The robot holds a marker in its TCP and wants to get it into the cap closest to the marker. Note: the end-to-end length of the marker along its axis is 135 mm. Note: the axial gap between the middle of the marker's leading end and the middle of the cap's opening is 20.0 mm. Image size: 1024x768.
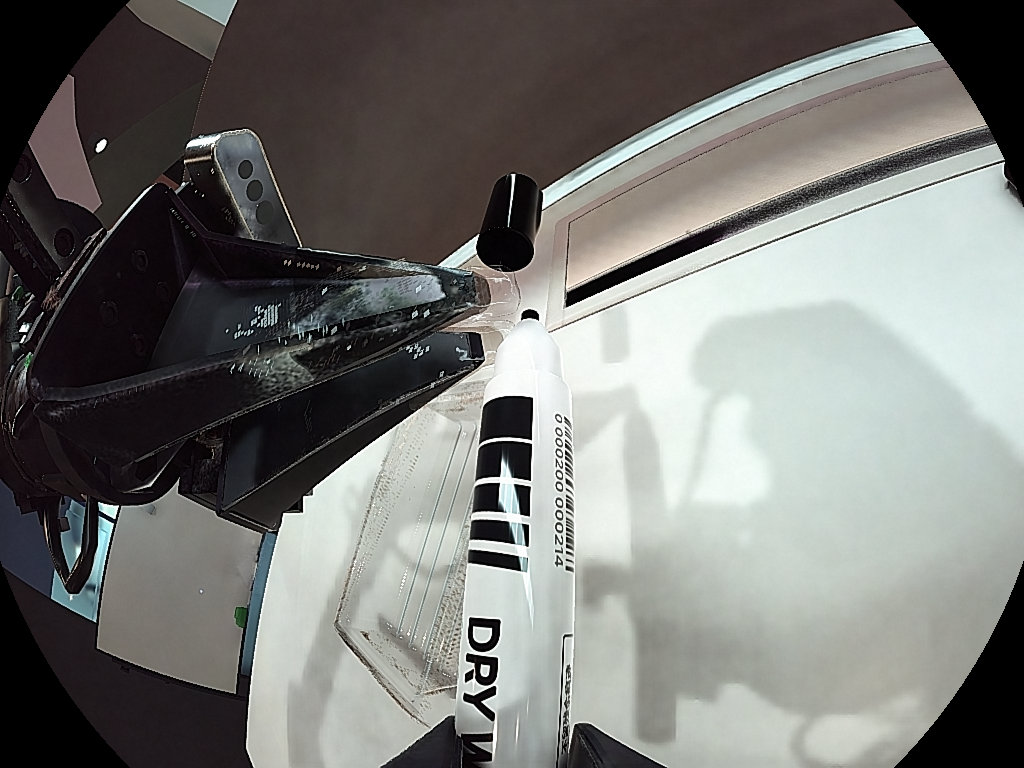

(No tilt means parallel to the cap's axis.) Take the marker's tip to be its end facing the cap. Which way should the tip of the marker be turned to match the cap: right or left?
Right
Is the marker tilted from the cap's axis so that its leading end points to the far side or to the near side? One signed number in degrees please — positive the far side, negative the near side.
5
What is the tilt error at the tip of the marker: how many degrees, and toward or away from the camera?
5° away from the camera
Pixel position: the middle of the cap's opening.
[504, 250]
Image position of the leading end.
[530, 309]
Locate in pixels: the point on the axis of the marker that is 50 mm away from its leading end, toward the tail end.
[521, 545]
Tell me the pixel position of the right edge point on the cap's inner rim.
[530, 254]
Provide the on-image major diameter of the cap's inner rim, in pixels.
53 px
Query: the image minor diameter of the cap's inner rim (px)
40 px
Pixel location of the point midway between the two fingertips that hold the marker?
[510, 758]
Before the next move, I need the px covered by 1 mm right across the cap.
3.9
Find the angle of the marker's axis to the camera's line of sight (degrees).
42°
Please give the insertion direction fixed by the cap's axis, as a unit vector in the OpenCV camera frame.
[0.11, -0.85, 0.52]
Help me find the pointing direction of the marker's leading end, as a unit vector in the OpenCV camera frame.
[0.05, -0.80, 0.60]
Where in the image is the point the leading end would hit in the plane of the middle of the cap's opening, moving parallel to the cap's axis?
[536, 253]
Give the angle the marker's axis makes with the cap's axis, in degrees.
6°
